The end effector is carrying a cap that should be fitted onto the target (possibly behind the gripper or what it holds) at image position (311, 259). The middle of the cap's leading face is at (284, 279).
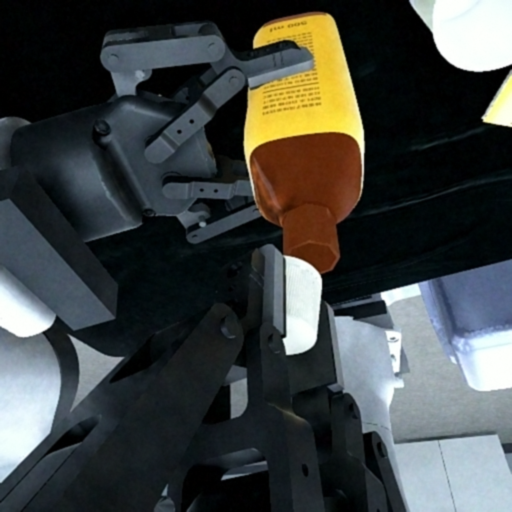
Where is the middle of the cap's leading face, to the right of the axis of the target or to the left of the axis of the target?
Left

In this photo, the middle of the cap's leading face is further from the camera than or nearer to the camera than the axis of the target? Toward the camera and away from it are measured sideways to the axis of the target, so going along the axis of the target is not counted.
Nearer

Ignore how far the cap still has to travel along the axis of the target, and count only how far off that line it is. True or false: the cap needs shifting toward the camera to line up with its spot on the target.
False

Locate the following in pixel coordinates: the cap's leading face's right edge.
(322, 282)

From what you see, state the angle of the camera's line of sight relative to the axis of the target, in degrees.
50

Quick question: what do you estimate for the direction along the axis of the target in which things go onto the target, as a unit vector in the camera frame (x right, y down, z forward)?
[0.05, -0.76, 0.65]

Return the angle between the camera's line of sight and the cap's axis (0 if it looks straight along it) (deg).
53

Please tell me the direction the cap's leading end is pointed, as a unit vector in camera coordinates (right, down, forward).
[0.19, -0.74, 0.64]

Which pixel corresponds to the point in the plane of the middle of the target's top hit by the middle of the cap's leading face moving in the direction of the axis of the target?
(284, 256)

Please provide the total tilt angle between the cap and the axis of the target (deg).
8
